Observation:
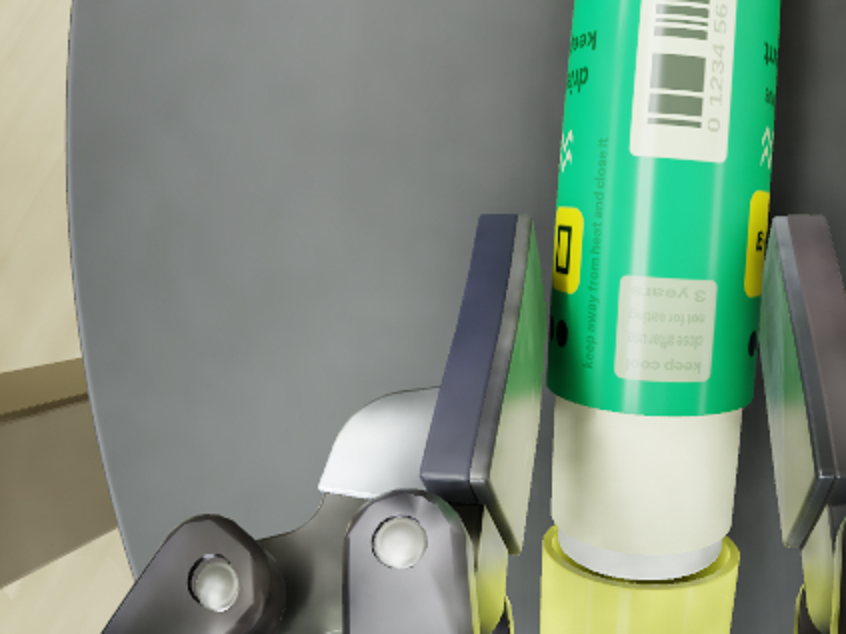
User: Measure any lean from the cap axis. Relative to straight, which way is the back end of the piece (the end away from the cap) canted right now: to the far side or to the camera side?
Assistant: Camera side

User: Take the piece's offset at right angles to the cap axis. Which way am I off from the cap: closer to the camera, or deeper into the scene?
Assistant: Closer to the camera.

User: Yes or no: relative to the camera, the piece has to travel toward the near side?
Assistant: No
